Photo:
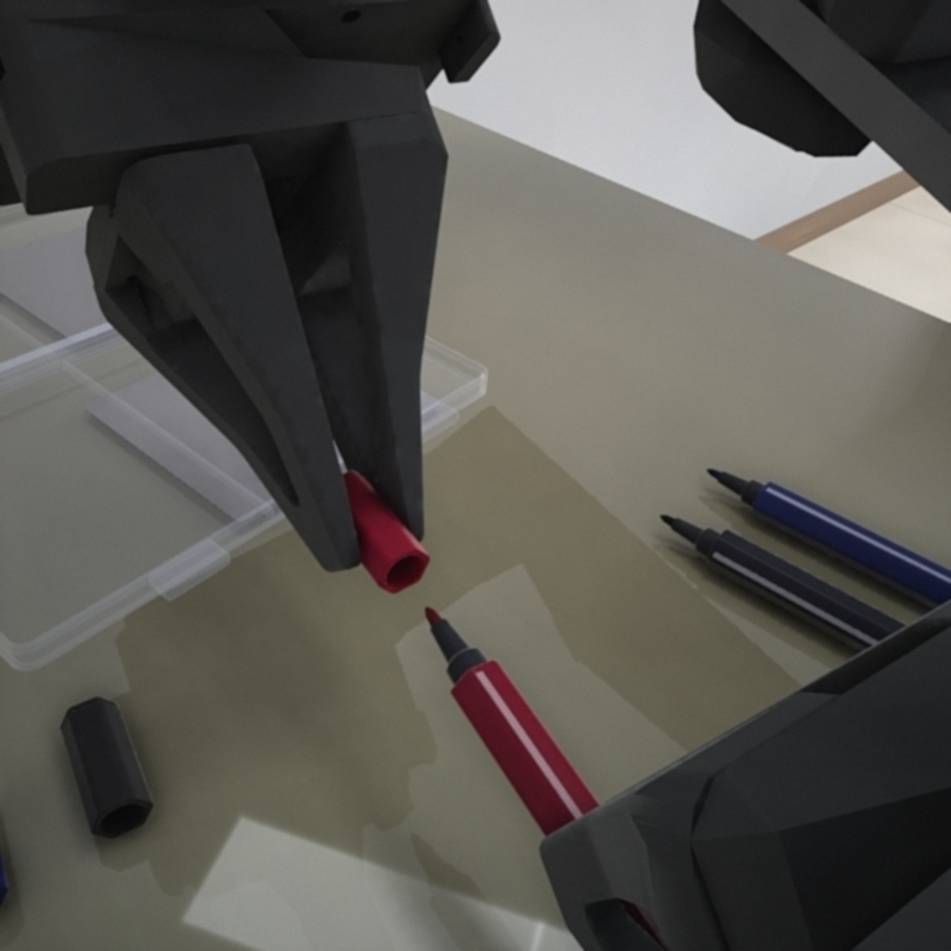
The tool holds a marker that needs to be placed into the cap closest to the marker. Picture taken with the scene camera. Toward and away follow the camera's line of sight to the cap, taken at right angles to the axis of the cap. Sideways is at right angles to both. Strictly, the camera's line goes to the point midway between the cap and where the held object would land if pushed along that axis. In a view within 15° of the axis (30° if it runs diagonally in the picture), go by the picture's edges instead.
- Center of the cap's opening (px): (405, 572)
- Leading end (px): (425, 606)
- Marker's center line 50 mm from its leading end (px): (585, 837)
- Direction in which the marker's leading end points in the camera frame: [-0.53, -0.65, 0.54]
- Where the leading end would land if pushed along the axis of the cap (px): (405, 580)

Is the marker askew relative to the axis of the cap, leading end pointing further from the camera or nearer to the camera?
Nearer

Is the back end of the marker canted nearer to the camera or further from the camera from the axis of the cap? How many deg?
Further, 5 deg

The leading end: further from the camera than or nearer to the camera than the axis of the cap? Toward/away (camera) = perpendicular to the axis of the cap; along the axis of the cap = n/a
Further

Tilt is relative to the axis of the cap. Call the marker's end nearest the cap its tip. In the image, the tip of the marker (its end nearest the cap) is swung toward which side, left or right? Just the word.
right

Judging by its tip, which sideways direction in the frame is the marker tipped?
Right
